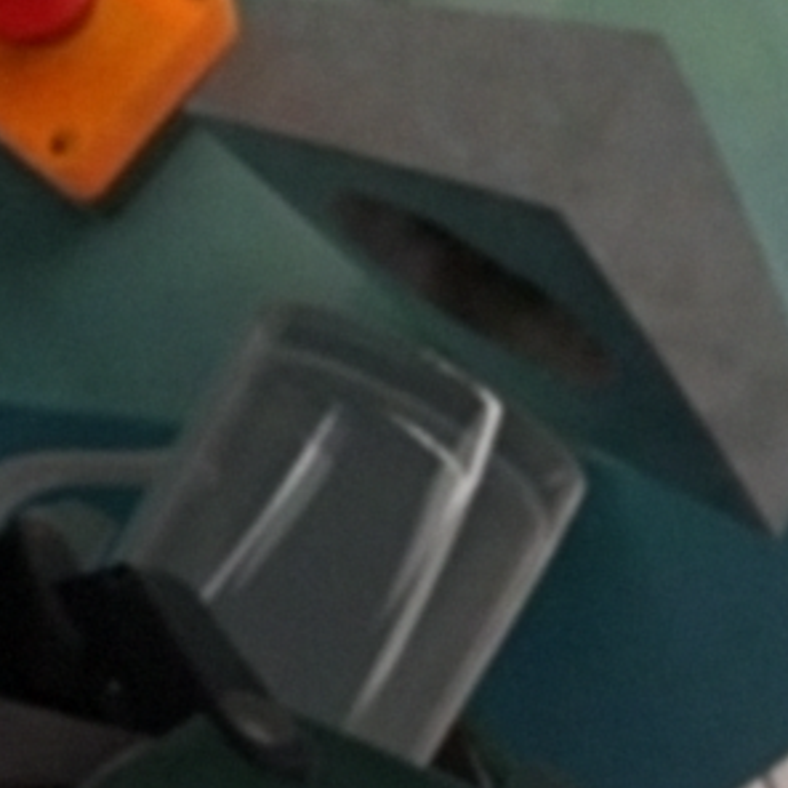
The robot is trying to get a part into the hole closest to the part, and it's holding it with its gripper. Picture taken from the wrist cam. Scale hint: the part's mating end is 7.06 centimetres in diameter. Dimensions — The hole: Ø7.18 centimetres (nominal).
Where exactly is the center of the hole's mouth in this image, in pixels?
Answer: x=468, y=292
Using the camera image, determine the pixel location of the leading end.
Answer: x=418, y=401
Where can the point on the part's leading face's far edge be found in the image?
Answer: x=399, y=430
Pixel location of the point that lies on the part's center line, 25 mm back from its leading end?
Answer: x=352, y=515
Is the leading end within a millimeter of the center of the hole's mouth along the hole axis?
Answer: No
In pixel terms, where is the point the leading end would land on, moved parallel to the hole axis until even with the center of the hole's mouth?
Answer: x=491, y=285
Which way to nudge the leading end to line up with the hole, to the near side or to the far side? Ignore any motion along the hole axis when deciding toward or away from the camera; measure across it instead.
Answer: Far side
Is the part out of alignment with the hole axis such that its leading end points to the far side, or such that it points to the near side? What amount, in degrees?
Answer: Far side, 8°
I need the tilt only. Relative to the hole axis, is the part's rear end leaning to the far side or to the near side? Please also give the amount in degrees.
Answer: Near side, 8°
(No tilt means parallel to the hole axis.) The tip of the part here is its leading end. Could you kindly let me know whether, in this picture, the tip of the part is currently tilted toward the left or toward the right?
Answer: The tip is tilted toward the left.
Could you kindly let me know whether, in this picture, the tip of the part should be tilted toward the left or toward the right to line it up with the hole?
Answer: The tip should be tilted toward the right.
